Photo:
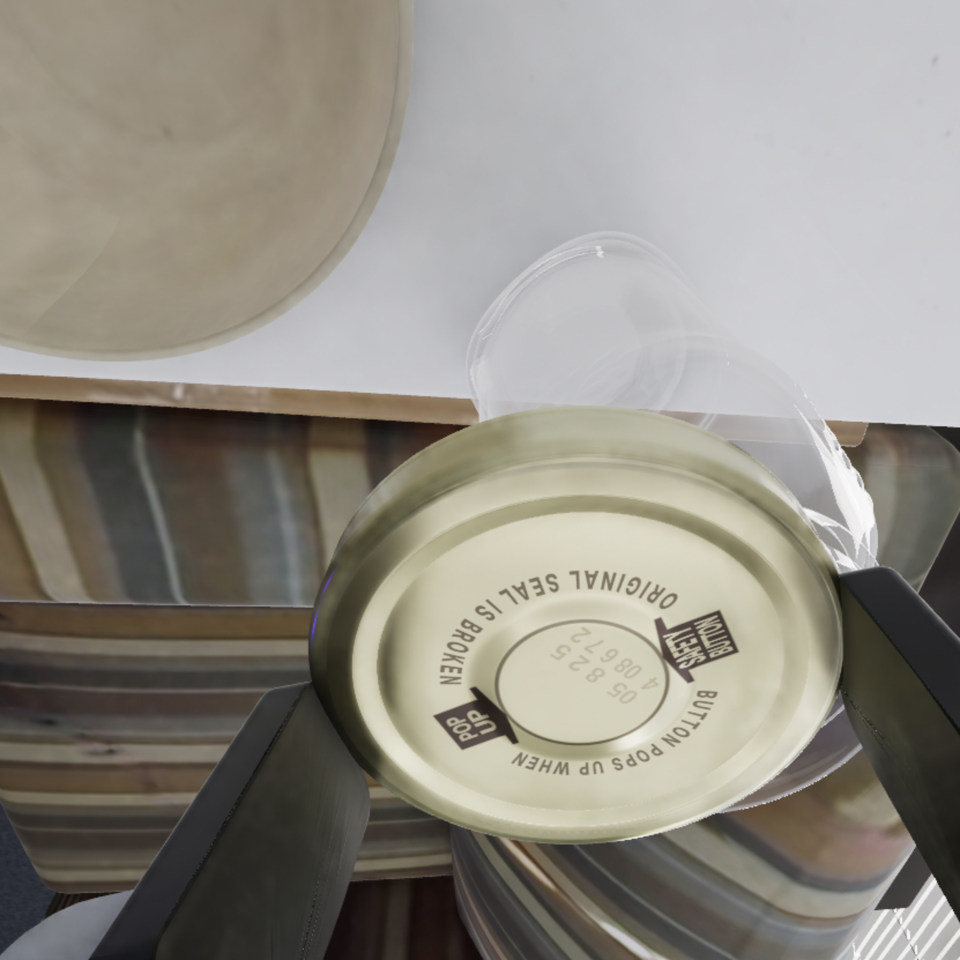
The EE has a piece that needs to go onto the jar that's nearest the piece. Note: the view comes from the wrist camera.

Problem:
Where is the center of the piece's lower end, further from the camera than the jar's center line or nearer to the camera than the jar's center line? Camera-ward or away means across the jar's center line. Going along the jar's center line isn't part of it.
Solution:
nearer

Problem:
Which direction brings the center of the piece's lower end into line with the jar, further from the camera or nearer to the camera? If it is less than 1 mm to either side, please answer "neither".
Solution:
further

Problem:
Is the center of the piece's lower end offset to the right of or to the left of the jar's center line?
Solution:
left

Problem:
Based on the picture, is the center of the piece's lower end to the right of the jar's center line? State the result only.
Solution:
no

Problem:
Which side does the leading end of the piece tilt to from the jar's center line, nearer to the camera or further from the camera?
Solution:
further

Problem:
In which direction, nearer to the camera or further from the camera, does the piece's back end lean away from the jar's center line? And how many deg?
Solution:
2° nearer

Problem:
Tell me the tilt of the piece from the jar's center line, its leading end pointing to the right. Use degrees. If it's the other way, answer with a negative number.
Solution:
5

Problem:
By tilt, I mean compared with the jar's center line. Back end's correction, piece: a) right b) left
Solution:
a
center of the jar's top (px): (738, 709)
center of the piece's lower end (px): (579, 634)
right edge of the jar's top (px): (912, 657)
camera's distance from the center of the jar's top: 11.9 cm
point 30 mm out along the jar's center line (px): (813, 889)
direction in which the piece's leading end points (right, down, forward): [-0.03, -0.54, 0.84]
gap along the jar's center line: 4 mm
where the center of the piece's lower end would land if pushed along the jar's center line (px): (575, 613)
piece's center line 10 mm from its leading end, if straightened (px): (589, 689)
